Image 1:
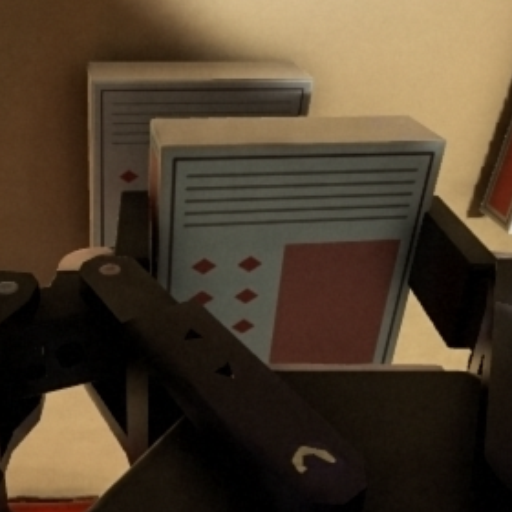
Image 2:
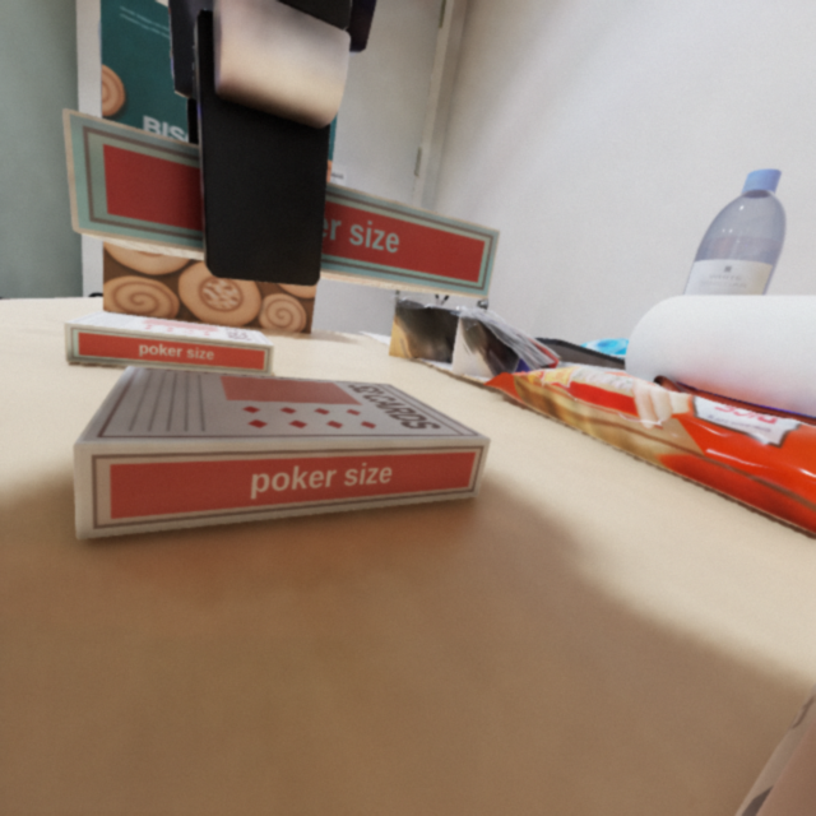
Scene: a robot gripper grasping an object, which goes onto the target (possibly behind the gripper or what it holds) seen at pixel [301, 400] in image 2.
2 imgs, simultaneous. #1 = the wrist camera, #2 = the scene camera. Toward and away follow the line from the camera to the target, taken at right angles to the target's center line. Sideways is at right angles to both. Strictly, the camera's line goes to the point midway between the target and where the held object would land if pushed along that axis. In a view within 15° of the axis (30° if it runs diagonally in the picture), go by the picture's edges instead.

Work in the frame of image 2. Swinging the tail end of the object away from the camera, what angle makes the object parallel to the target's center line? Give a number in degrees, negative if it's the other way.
1
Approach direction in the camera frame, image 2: [-0.17, 0.96, 0.23]
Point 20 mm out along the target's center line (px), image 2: (309, 331)

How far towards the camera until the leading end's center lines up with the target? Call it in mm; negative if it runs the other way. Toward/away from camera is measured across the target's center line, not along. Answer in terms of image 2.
11.3
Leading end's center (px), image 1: (264, 274)
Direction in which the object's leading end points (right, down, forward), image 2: [-0.14, 0.95, 0.27]
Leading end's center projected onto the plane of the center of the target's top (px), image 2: (287, 389)

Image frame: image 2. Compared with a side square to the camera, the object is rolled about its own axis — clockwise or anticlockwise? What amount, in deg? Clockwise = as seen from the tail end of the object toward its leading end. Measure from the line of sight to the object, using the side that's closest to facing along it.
Anticlockwise, 13 degrees

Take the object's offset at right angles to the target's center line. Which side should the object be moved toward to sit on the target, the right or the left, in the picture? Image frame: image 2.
right
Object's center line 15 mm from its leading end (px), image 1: (281, 306)
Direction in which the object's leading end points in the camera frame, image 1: [-0.15, -0.45, 0.88]
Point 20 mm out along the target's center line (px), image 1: (209, 251)
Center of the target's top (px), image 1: (195, 216)
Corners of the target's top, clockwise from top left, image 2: (125, 364), (391, 383), (494, 439), (68, 444)
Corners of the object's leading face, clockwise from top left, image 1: (149, 117), (410, 114), (350, 390), (142, 408)
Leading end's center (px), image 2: (298, 272)
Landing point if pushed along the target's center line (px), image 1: (232, 211)

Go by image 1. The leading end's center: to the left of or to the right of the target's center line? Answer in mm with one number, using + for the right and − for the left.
11.5

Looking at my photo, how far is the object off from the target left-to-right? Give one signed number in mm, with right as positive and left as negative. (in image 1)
+11.5 mm

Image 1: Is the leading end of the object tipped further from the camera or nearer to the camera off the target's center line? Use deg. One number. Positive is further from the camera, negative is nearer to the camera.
3
